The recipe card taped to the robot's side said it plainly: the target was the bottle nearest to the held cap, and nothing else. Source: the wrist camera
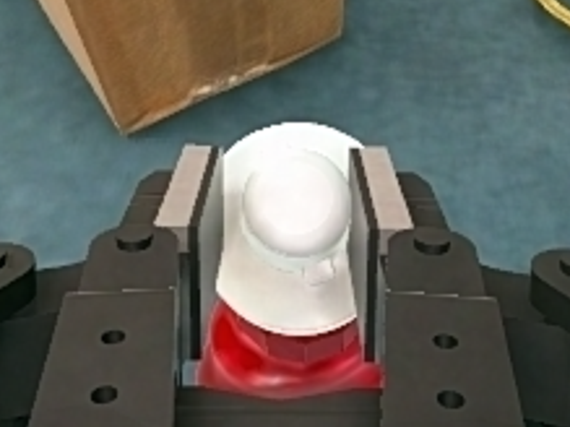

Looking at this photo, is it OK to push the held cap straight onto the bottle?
Not yet. Tilt the held cap's rear end 16° to the far side, pivoting on its leading end. Move the held cap 4.0 mm to the far side. Then guide it straight on.
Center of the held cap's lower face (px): [299, 234]
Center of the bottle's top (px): [301, 270]
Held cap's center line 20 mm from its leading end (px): [297, 215]
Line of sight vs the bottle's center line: 24°
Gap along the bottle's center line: 28.0 mm
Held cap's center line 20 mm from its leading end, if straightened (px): [297, 188]
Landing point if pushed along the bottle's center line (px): [300, 286]
